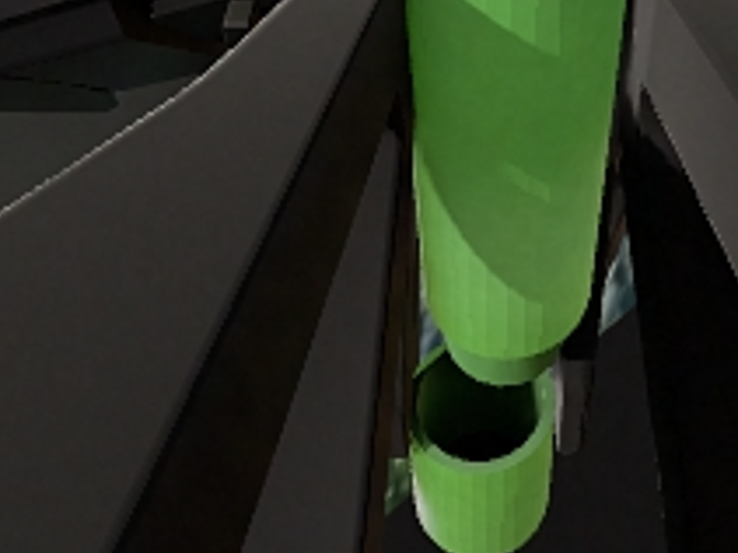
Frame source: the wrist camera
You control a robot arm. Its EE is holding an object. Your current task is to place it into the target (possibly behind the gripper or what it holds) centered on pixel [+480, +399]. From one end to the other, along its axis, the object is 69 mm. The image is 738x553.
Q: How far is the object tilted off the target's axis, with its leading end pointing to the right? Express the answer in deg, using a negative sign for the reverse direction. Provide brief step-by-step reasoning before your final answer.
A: Leading end at (506, 326)
50 mm back along its center line: (511, 30)
If it were straight, that would be at (511, 4)
The difference has a component of 0.1 px to the left
At about 11.33 px/mm, that's 0.1 / 11.33 = 0.0 mm
Its tail end leans asin(0.0 / 50) = 0° that way
So: 0

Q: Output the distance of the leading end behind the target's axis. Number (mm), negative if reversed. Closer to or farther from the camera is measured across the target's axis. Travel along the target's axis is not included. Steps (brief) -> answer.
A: Leading end at (506, 326), target at (480, 399)
Gap along the axis ≈ 13.4 mm
Pushed straight in, it lands at (505, 387)
Its miss has a component of 11.4 px away from the viewer
Scale that way ≈ 7.38 px/mm
Offset = 11.4 / 7.38 = 1.5 mm
So: 1.5

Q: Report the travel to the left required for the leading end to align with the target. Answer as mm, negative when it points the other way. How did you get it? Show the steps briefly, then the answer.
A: Leading end at (506, 326), target at (480, 399)
Gap along the axis ≈ 13.4 mm
Pushed straight in, it lands at (505, 387)
Its miss has a component of 24.8 px to the right
Scale that way ≈ 7.85 px/mm
Offset = 24.8 / 7.85 = 3.2 mm
So: 3.2

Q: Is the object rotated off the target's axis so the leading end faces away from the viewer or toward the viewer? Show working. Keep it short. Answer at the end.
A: If it were straight, the object would be seen about 33° from end-on
It's seen about 29° from end-on
Its tail end leans 33 - 29 = 4° toward the viewer, so its leading end points away from the viewer
So: away
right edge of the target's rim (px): (544, 397)
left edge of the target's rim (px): (416, 400)
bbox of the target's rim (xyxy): [417, 342, 542, 461]
